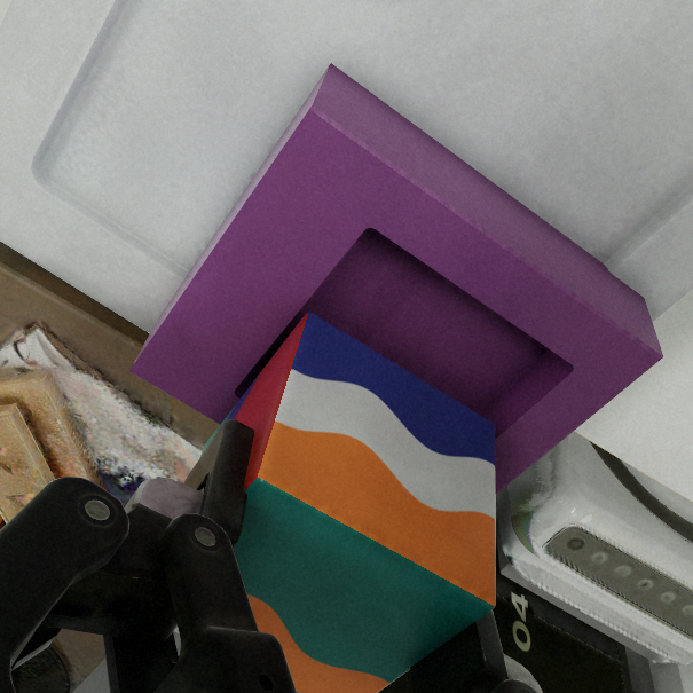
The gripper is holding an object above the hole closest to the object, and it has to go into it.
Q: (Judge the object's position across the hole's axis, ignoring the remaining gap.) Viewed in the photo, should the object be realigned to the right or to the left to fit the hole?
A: Right

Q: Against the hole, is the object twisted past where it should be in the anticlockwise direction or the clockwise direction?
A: anticlockwise

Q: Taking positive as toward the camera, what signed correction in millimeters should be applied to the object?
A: +18 mm

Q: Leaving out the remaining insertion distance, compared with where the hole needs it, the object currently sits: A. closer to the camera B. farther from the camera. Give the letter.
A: B

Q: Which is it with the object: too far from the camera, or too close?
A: Too far from the camera, 18 mm.
